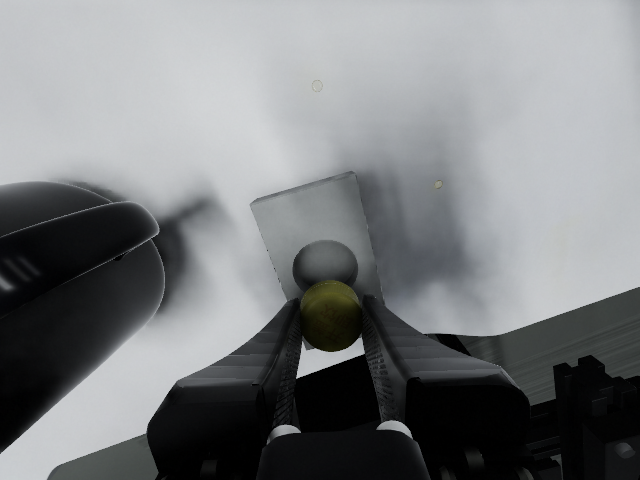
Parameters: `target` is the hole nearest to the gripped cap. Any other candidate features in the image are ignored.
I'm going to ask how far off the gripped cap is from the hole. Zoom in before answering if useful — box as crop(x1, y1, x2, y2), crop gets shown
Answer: crop(230, 180, 450, 400)
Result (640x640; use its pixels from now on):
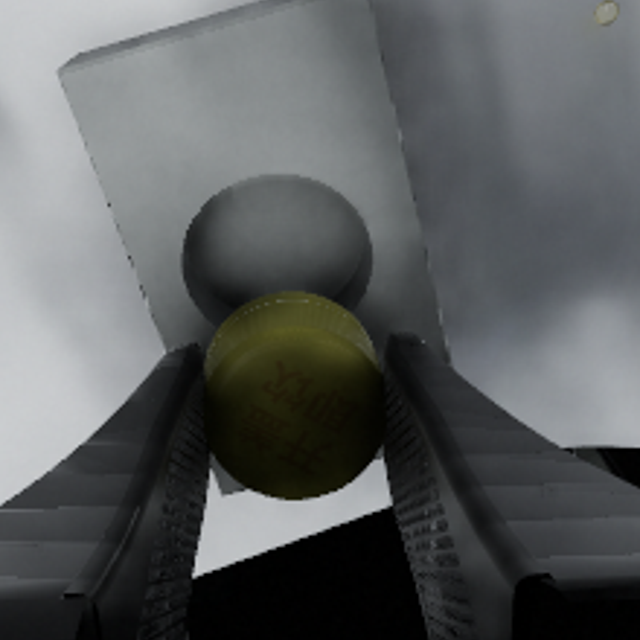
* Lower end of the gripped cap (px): [290, 372]
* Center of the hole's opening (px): [277, 263]
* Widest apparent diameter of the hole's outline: 191 px
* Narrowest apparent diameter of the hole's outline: 171 px
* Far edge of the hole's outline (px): [284, 345]
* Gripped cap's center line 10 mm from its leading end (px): [293, 399]
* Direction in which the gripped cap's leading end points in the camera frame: [-0.01, -0.18, 0.98]
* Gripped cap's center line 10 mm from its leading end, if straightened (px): [293, 408]
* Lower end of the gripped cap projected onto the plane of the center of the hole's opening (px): [289, 355]

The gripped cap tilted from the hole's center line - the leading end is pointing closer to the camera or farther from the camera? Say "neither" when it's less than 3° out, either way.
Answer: Farther

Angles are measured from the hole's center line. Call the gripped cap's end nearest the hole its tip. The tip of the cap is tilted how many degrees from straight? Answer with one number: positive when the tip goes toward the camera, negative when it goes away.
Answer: -10°

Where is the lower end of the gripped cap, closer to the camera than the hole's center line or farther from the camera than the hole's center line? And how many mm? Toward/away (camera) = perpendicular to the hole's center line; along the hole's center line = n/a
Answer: 19.5 mm farther

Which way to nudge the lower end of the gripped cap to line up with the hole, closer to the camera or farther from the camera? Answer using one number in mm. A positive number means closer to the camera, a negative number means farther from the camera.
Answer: 19.5

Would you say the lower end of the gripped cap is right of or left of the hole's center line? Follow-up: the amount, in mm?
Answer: 0.7 mm right
